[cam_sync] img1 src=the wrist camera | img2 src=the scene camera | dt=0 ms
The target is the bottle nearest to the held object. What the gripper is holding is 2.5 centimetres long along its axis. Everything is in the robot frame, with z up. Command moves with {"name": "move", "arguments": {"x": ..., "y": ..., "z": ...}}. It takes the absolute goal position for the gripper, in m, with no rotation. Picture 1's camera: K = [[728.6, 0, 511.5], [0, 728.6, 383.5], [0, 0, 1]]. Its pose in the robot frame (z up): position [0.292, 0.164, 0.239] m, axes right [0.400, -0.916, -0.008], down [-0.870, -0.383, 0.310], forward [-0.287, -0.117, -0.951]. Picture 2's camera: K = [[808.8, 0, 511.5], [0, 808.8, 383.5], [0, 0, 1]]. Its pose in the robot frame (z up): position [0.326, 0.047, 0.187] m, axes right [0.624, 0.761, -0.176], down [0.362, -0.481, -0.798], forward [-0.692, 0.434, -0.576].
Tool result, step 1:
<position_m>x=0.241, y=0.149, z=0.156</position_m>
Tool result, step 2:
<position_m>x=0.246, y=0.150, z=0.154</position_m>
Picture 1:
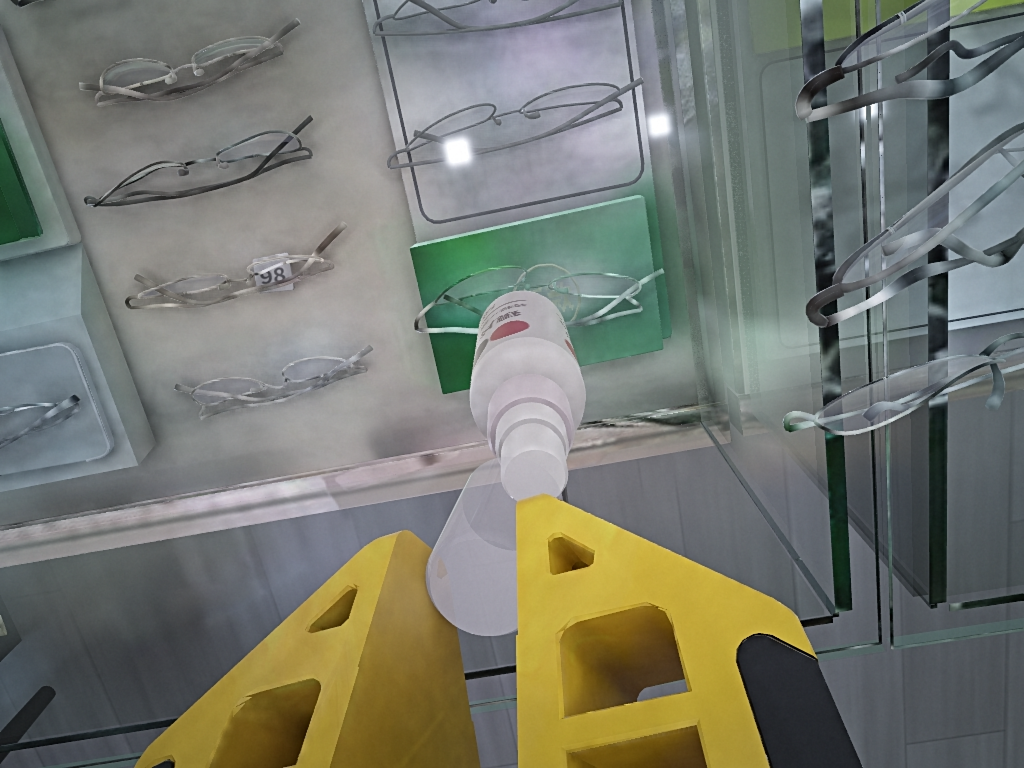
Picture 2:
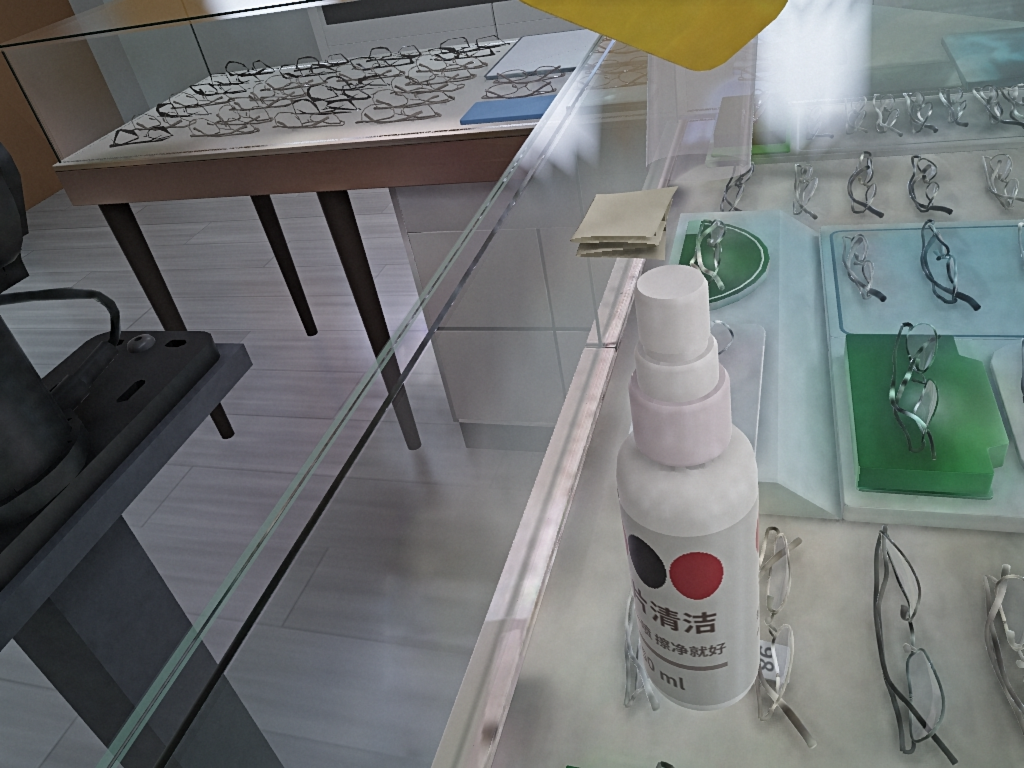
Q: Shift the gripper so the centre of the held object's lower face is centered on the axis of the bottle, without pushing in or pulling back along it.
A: {"name": "move", "arguments": {"x": 0.243, "y": 0.145, "z": 0.154}}

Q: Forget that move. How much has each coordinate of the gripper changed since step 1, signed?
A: x=0.005, y=0.001, z=-0.002

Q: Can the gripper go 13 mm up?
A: {"name": "move", "arguments": {"x": 0.246, "y": 0.150, "z": 0.167}}
